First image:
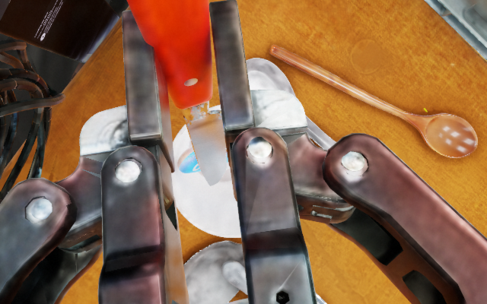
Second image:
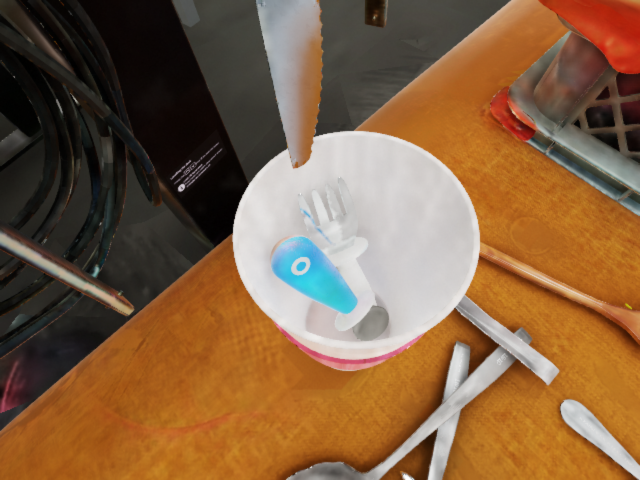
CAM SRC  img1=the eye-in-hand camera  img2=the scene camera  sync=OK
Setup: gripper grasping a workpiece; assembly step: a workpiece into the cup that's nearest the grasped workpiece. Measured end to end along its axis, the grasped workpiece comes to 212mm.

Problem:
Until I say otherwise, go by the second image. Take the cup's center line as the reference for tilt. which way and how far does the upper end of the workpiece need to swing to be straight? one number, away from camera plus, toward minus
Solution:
-23.2°
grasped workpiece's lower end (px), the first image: (213, 184)
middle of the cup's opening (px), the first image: (235, 171)
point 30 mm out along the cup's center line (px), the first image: (238, 178)
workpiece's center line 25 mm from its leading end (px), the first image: (210, 174)
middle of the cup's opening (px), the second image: (353, 223)
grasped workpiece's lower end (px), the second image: (300, 167)
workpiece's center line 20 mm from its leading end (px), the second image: (289, 93)
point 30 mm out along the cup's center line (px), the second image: (355, 173)
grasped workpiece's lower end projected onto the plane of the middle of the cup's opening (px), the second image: (311, 226)
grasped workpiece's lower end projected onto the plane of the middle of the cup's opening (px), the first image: (211, 175)
